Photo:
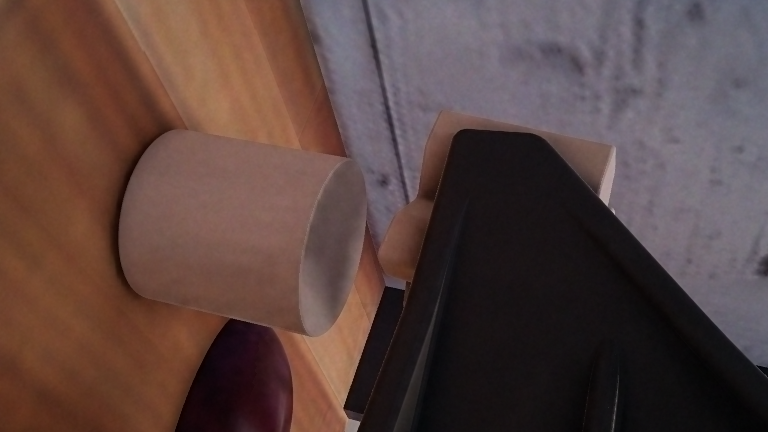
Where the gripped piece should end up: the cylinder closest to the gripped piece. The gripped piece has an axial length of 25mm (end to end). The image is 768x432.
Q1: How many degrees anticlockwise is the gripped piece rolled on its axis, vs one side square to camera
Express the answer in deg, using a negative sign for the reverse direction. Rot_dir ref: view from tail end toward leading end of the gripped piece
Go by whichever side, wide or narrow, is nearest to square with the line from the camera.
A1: -24
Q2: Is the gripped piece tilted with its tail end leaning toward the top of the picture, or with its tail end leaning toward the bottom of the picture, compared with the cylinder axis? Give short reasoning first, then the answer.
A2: Leading end at (425, 219)
10 mm back along its center line: (488, 236)
If it were straight, that would be at (490, 231)
The difference has a component of 4.8 px toward the bottom of the picture
At about 6.87 px/mm, that's 4.8 / 6.87 = 0.7 mm
Its tail end leans asin(0.7 / 10) = 4° that way, so its leading end points toward the top of the picture
Answer: Down
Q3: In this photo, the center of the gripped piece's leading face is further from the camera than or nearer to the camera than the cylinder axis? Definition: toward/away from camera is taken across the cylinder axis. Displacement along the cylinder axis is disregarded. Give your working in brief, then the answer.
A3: Leading end at (425, 219), cylinder at (337, 248)
Gap along the axis ≈ 13.3 mm
Pushed straight on, it lands at (341, 203)
Its miss has a component of 4.2 px nearer to the camera
Scale that way ≈ 2.04 px/mm
Offset = 4.2 / 2.04 = 2.1 mm
Answer: Nearer
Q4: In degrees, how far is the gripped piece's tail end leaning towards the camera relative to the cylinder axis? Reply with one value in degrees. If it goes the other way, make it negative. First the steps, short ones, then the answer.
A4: If it were straight, the gripped piece would be seen about 77° from end-on
It's seen about 71° from end-on
Its tail end leans 77 - 71 = 6° nearer to the camera, so its leading end points further from the camera
Answer: 6
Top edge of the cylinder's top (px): (354, 158)
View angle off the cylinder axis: 72°
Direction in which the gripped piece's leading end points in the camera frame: [-0.90, -0.24, 0.37]
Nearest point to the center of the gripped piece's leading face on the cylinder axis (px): (419, 265)
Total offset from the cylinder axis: 7.2 mm
